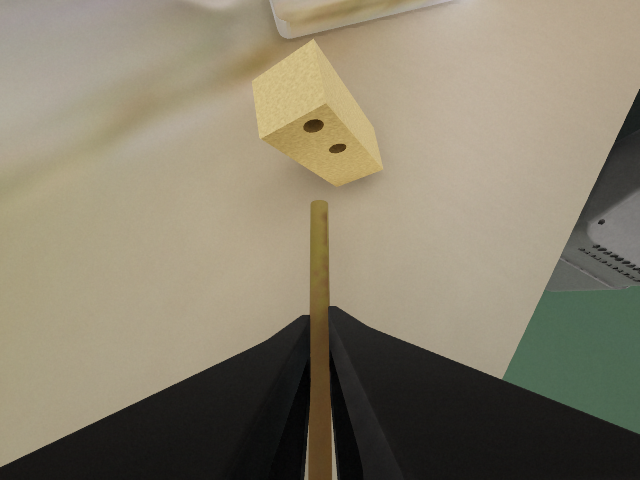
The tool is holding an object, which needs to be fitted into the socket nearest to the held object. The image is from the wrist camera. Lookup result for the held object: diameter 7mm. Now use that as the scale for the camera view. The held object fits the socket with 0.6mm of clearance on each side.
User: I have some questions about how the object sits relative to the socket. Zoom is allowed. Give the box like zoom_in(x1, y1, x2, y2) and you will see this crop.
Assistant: zoom_in(210, 80, 430, 300)
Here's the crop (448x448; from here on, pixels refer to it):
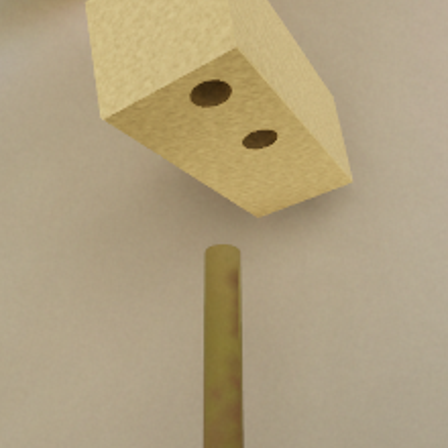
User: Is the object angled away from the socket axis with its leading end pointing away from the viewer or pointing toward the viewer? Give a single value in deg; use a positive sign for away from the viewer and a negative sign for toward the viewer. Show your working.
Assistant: If it were straight, the object would be seen about 70° from end-on
It's seen about 65° from end-on
Its tail end leans 70 - 65 = 5° toward the viewer, so its leading end points away from the viewer
=> 5
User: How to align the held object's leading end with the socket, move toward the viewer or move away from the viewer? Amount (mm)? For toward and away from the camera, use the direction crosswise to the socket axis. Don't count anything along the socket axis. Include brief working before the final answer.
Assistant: Leading end at [222, 251], socket at [210, 94]
Gap along the axis ≈ 29.7 mm
Pushed straight in, it lands at [197, 113]
Its miss has a component of 16.2 px away from the viewer
Scale that way ≈ 3.06 px/mm
Offset = 16.2 / 3.06 = 5.3 mm
=> 5.3 mm toward
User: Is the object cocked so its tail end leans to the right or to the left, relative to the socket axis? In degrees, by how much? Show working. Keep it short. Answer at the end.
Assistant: Leading end at [222, 251]
30 mm back along its center line: [223, 409]
If it were straight, that would be at [250, 408]
The difference has a component of 26.5 px to the left
At about 5.68 px/mm, that's 26.5 / 5.68 = 4.7 mm
Its tail end leans asin(4.7 / 30) = 9° that way, so its leading end points to the right
=> 9° left
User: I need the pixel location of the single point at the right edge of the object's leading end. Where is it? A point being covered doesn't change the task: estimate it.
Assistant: [241, 250]
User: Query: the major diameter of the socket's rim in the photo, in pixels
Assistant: 43
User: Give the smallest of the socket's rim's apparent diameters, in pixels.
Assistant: 26
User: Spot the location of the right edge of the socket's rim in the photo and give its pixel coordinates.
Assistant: [231, 90]
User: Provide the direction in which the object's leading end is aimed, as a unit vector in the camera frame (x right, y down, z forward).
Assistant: [0.00, -0.95, 0.30]
